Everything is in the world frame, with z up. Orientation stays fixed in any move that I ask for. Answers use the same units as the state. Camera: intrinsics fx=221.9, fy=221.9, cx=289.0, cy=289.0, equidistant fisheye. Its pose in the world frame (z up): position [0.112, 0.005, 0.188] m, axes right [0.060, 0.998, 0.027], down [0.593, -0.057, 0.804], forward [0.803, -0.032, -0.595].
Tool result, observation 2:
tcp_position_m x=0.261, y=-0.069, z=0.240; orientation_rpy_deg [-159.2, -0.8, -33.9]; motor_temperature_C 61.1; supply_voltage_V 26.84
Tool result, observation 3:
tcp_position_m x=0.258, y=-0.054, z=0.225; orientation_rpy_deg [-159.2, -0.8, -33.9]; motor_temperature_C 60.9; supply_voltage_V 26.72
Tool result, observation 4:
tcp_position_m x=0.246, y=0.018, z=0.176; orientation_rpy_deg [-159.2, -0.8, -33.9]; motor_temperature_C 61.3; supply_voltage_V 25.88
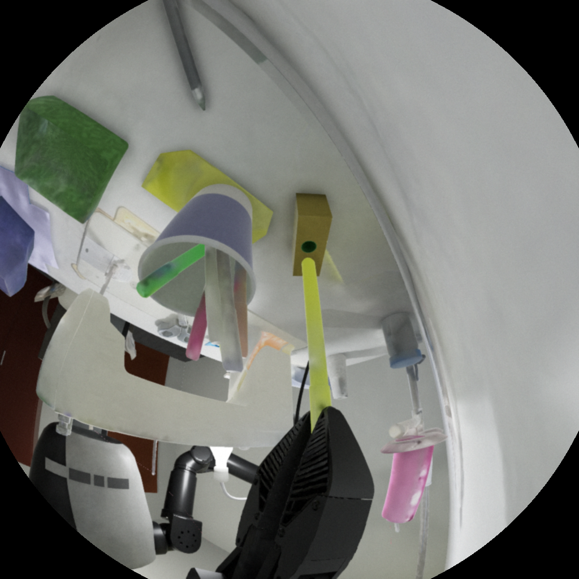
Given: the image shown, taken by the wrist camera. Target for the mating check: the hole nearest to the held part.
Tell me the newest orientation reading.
[-159.2, -0.8, -33.9]
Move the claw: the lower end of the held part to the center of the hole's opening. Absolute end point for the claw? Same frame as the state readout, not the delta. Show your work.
Now at x=0.246, y=0.018, z=0.176
Move by x=0.004, y=0.003, z=-0.021
x: 0.246 + 0.004 = 0.250
y: 0.018 + 0.003 = 0.021
z: 0.176 - 0.021 = 0.155
Answer: x=0.250, y=0.021, z=0.155
